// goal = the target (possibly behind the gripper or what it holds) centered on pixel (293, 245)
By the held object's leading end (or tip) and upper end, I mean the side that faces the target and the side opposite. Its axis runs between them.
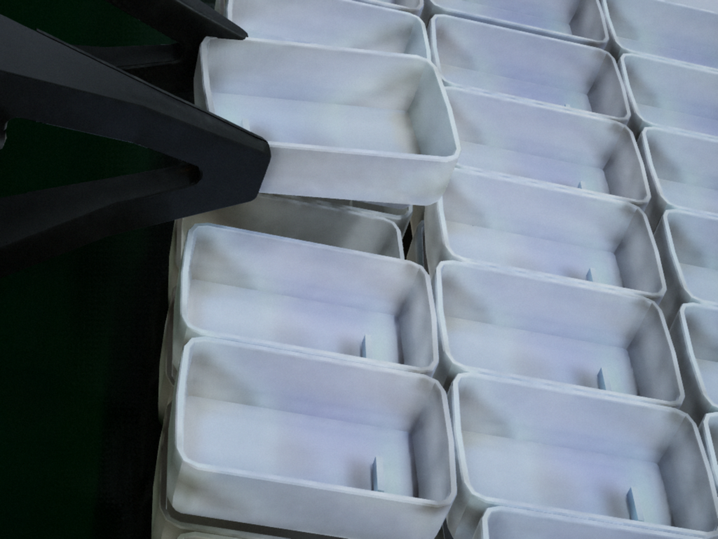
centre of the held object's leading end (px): (313, 153)
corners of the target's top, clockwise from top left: (179, 176), (403, 219), (411, 318), (171, 274)
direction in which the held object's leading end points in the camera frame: [-0.24, 0.70, 0.67]
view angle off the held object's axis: 51 degrees
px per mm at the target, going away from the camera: 2.4
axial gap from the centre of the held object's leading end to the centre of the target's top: 0.0316 m
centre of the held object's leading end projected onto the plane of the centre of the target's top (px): (283, 253)
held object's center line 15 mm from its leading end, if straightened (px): (329, 101)
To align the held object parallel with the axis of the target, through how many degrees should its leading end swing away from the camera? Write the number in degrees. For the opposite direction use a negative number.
-5
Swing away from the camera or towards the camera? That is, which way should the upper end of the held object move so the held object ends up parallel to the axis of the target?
away
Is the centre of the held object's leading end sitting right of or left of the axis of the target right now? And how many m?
left, 0.0018 m
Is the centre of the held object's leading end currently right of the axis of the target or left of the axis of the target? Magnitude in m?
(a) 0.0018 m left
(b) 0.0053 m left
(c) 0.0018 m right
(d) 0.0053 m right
a
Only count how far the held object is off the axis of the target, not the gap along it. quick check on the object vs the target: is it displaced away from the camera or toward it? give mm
toward the camera, 4.2 mm
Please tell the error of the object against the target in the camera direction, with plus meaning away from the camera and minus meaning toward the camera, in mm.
-4.2 mm
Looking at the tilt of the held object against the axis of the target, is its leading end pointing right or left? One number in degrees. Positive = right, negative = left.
0
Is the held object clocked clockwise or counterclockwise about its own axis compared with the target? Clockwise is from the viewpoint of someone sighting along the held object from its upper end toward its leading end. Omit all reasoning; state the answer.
counterclockwise
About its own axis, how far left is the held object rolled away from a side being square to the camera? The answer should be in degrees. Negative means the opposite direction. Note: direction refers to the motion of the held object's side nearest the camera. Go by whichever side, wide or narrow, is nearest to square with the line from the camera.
-18
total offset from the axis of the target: 0.0046 m
